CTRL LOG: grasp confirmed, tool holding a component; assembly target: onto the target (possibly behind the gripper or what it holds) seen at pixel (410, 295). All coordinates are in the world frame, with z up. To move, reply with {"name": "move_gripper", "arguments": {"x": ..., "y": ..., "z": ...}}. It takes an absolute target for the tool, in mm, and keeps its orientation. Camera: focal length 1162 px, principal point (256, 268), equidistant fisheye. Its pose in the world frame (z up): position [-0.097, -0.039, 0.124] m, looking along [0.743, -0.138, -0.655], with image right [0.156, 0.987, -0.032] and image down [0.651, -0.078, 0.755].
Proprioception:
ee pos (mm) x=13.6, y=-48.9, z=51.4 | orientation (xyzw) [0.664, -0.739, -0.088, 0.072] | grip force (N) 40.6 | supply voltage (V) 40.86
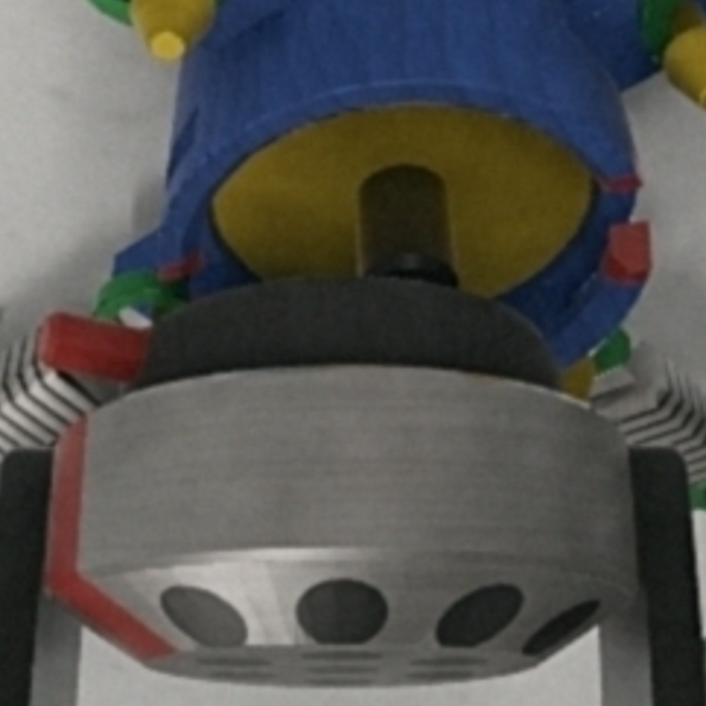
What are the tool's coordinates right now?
x=13.6, y=-48.9, z=51.4

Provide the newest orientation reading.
[0.664, -0.739, -0.088, 0.072]

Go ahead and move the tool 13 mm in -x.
{"name": "move_gripper", "arguments": {"x": 0.6, "y": -48.9, "z": 51.4}}
